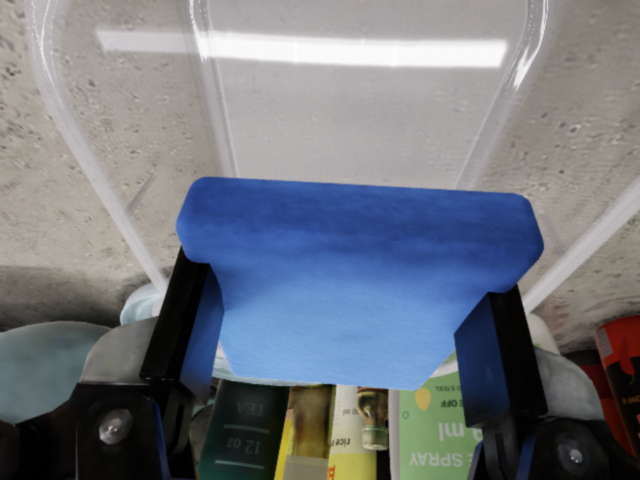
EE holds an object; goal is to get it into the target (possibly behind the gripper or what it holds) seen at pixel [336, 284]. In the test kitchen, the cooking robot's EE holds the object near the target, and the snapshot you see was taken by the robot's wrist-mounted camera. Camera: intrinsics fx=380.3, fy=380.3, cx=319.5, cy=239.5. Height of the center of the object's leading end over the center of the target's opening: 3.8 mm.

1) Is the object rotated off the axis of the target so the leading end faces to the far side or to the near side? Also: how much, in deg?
Far side, 1°
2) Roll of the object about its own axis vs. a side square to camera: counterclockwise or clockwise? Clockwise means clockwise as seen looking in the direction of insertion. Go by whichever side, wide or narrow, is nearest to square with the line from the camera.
Clockwise
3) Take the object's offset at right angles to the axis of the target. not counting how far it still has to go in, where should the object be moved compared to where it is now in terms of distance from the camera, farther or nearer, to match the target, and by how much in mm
farther, 6.2 mm
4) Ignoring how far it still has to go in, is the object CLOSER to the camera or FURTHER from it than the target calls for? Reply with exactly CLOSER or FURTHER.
CLOSER
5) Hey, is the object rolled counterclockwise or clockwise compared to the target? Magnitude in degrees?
Clockwise, 1°
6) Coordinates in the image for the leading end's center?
(337,285)
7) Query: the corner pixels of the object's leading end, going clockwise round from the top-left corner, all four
(192,156), (524,189), (412,352), (240,334)
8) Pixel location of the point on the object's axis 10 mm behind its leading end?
(335,315)
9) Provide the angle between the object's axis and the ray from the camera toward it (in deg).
59°
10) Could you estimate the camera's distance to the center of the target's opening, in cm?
12.2 cm
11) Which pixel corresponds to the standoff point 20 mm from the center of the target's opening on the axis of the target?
(331,344)
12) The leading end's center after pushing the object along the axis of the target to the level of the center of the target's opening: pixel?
(338,274)
